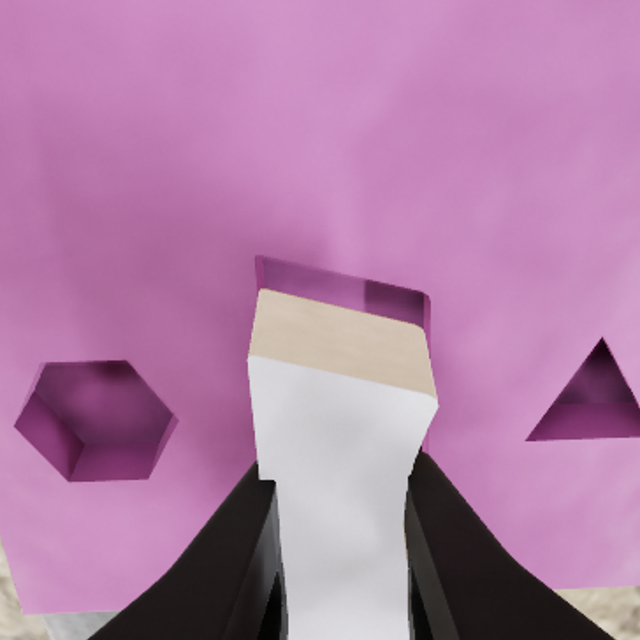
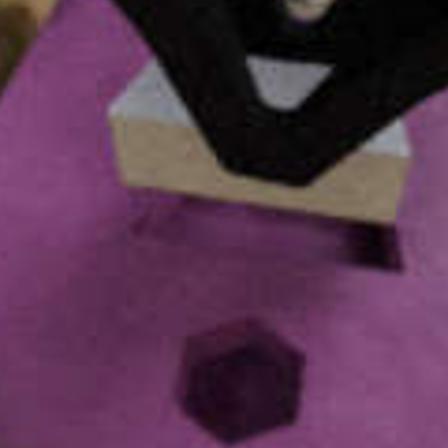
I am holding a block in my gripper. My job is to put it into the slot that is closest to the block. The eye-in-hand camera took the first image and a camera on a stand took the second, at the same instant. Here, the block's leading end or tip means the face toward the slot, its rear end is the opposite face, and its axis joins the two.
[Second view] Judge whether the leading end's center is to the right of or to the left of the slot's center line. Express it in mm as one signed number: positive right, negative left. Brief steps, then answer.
Leading end at (266, 158), slot at (277, 201)
Gap along the axis ≈ 12.2 mm
Pushed straight in, it lands at (265, 200)
Its miss has a component of 11.1 px left
Scale that way ≈ 5.18 px/mm
Offset = 11.1 / 5.18 = 2.1 mm
Answer: -2.1
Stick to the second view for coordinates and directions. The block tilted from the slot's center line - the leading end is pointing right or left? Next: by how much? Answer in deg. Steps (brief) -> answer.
Leading end at (266, 158)
10 mm back along its center line: (267, 120)
If it were straight, that would be at (266, 120)
The difference has a component of 0.2 px right
At about 5.88 px/mm, that's 0.2 / 5.88 = 0.0 mm
Its rear end leans asin(0.0 / 10) = 0° that way
Answer: 0 deg
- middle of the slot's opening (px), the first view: (349, 414)
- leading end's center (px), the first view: (349, 447)
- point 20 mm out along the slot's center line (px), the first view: (351, 493)
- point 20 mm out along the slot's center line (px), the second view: (279, 130)
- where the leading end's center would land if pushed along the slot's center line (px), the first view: (347, 402)
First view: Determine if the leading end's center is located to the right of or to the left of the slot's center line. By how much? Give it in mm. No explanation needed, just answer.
0.2 mm left
